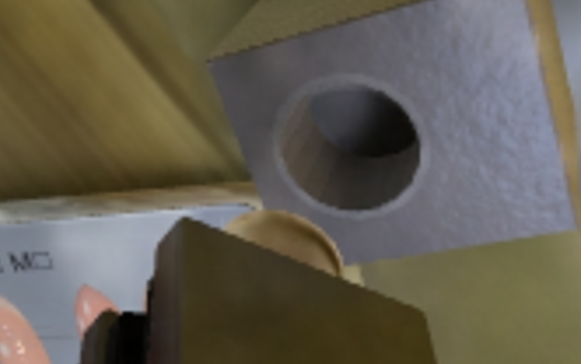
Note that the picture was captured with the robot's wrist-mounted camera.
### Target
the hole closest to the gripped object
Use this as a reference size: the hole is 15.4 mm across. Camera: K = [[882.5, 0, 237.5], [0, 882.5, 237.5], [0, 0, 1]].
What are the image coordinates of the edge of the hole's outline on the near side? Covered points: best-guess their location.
(376, 88)

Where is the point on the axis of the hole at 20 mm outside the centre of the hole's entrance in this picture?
(307, 244)

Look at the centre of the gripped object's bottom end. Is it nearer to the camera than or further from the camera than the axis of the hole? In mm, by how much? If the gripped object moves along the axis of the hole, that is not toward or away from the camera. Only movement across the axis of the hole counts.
Further, 2 mm

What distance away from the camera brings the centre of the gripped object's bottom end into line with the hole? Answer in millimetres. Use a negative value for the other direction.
-2

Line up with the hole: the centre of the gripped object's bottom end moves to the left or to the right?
Right

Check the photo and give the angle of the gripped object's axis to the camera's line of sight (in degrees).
41°

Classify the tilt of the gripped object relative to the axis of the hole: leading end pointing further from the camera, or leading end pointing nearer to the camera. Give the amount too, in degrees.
Nearer, 5°

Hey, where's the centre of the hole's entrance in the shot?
(348, 149)

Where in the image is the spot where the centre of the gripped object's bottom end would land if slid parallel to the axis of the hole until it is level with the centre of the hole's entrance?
(328, 157)

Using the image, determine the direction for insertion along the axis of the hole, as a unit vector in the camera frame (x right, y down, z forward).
[0.29, -0.51, 0.81]

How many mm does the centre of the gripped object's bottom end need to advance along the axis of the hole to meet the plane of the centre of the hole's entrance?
22 mm

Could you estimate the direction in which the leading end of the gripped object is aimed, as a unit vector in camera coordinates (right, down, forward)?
[0.28, -0.59, 0.76]

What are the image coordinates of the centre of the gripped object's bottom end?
(278, 263)
